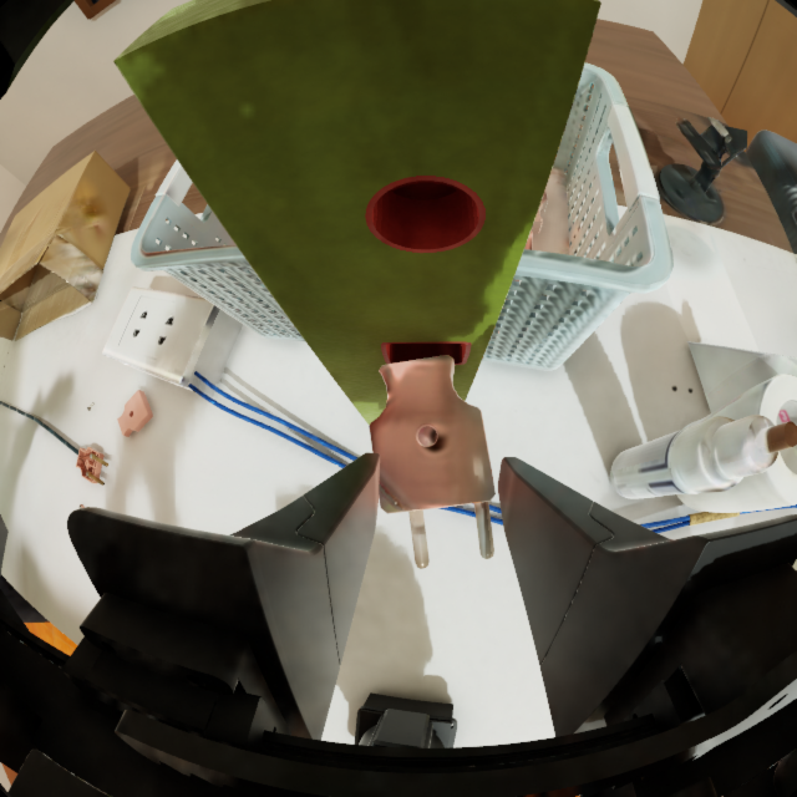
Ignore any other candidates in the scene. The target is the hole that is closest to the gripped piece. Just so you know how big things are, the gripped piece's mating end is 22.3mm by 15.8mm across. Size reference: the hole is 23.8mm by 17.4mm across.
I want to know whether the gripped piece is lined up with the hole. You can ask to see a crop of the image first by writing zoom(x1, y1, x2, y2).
zoom(220, 270, 610, 660)
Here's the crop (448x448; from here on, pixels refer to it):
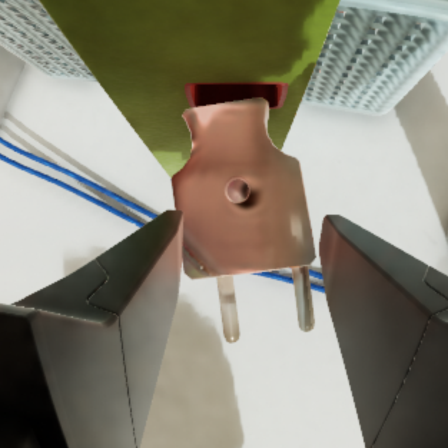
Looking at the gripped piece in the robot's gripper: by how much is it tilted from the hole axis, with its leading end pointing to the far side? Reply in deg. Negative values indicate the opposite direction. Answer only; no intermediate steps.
0
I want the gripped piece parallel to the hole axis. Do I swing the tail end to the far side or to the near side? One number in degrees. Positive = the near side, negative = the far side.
0
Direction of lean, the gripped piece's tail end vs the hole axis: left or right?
right
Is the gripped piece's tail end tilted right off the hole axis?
yes
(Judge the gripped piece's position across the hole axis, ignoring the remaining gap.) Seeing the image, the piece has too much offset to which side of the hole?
The left
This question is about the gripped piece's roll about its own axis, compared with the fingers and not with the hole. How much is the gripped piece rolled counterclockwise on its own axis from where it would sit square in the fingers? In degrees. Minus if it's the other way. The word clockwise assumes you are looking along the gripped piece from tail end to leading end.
+8
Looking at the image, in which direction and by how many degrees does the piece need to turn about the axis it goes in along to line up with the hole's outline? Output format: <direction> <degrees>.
clockwise 6
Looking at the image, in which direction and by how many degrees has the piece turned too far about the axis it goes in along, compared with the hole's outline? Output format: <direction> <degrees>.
counterclockwise 6
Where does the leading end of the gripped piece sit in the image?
(226, 109)
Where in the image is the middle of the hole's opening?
(236, 96)
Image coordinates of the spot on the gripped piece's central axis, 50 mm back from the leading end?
(250, 303)
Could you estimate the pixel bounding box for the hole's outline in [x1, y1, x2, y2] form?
[188, 83, 284, 107]
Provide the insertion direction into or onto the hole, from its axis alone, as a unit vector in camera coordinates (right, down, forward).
[0.01, -0.97, 0.25]
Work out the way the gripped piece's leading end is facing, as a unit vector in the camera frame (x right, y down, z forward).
[-0.11, -0.96, 0.26]
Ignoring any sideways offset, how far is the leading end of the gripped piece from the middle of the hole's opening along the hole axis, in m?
0.0037 m
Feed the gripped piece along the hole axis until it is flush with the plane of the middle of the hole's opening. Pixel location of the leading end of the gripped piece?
(226, 96)
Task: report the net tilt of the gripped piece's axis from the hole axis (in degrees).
7°
